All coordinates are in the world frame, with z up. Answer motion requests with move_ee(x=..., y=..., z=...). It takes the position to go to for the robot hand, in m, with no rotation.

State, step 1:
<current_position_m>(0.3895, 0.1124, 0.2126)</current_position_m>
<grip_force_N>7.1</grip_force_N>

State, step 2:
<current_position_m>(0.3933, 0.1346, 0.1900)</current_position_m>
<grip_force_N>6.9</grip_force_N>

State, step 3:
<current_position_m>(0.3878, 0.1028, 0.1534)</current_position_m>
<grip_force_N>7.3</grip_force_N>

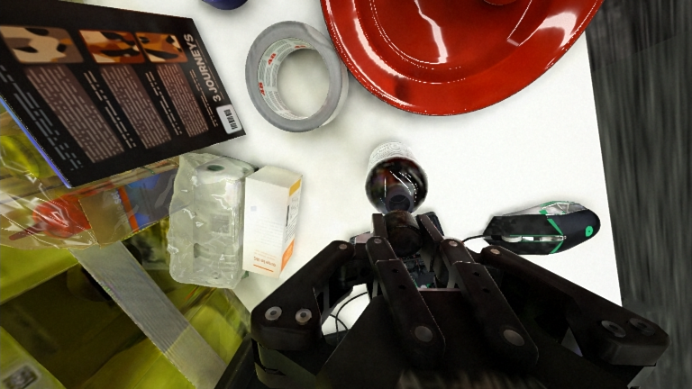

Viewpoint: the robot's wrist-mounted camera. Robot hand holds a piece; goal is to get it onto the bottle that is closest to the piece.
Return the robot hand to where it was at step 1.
move_ee(x=0.3895, y=0.1124, z=0.2126)

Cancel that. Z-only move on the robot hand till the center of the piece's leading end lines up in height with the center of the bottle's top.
move_ee(x=0.3878, y=0.1028, z=0.1328)

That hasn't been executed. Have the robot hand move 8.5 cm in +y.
move_ee(x=0.3878, y=0.1878, z=0.1534)
